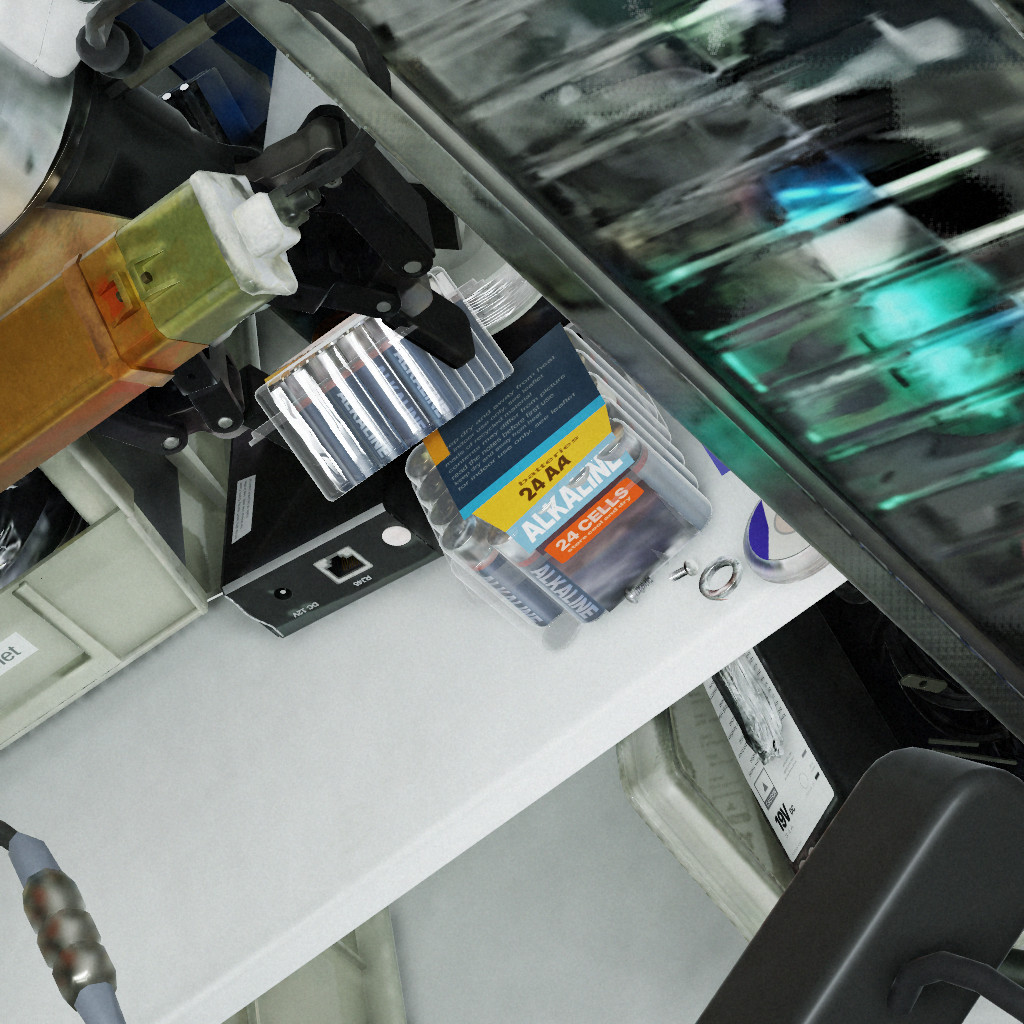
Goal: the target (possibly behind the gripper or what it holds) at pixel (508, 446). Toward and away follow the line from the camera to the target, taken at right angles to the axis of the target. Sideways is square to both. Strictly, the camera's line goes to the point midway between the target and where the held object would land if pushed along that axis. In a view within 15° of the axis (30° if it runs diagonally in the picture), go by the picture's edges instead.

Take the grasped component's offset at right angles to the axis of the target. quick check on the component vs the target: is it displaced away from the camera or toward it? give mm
away from the camera, 4.9 mm
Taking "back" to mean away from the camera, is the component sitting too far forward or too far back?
too far back
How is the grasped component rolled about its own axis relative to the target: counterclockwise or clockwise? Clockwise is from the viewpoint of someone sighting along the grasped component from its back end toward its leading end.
clockwise
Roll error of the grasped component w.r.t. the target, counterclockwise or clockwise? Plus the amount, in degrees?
16 degrees clockwise
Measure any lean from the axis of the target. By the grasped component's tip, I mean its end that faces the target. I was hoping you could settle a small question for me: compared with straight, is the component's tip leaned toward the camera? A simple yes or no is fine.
Yes
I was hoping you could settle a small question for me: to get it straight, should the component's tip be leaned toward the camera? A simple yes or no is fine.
No
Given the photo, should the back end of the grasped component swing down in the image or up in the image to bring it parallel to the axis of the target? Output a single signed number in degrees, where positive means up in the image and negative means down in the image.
-13
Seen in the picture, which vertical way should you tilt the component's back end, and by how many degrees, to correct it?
Down, 13°
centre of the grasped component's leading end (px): (424, 436)
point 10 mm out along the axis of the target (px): (489, 429)
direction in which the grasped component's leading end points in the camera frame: [0.58, 0.82, 0.04]
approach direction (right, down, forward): [0.61, 0.53, 0.58]
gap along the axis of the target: 23.9 mm
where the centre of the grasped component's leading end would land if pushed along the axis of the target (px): (470, 477)
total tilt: 36 degrees
